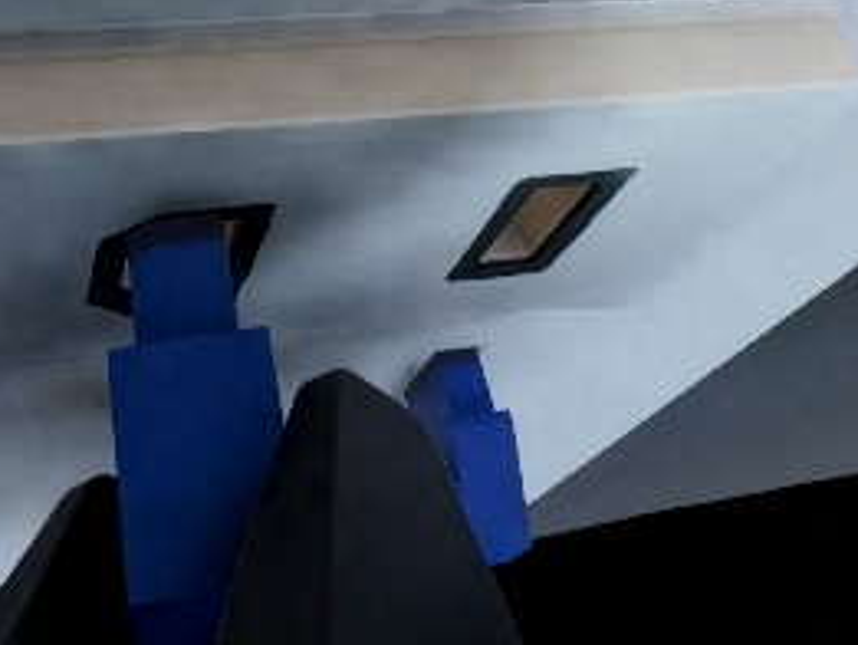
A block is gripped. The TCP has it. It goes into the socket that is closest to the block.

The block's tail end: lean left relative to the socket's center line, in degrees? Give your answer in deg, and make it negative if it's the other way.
1

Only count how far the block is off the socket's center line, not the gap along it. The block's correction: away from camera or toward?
Away from the camera.

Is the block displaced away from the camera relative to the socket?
No

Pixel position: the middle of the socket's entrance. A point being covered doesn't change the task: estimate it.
(175, 266)

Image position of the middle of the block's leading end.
(176, 260)

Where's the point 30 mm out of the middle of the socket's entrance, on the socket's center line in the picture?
(229, 642)

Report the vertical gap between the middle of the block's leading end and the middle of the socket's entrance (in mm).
3 mm

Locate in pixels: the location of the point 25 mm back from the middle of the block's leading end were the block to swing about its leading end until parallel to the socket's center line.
(224, 592)

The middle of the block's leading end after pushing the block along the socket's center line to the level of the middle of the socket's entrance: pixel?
(171, 227)
